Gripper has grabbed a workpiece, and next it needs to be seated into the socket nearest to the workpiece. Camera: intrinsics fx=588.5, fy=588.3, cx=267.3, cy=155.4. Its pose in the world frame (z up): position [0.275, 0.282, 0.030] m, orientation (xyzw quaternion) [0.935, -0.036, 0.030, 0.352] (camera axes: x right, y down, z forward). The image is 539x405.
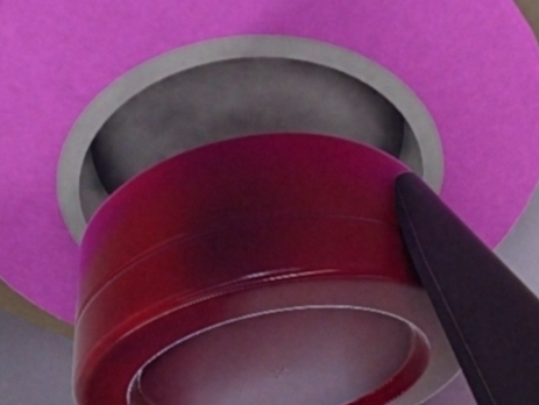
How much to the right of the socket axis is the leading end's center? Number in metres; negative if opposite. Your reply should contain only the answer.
0.000
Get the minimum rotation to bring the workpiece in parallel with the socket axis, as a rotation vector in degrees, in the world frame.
[-5, -3, 0]
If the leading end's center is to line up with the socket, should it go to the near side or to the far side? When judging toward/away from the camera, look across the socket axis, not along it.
near side
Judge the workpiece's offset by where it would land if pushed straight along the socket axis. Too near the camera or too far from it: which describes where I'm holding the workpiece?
Too far from it.
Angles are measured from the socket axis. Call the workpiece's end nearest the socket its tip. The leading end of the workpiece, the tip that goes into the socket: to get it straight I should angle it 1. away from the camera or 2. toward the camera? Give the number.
1
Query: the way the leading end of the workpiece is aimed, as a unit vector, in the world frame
[-0.06, 0.08, -0.99]
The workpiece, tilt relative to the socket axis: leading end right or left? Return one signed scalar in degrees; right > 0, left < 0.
-3
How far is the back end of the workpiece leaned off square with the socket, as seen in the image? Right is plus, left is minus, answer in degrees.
3°
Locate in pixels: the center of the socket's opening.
(254, 202)
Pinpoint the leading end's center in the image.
(261, 257)
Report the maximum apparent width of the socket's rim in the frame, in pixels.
344 px
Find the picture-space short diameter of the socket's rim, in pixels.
244 px
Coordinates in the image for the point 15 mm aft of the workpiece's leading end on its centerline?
(279, 369)
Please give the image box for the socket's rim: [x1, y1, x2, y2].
[79, 56, 423, 303]
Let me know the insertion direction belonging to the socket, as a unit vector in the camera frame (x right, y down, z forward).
[-0.08, -0.66, 0.75]
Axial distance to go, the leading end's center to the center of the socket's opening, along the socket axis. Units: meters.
0.008 m
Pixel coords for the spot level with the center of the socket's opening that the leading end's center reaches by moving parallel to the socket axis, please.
(257, 213)
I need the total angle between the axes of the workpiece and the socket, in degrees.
6°
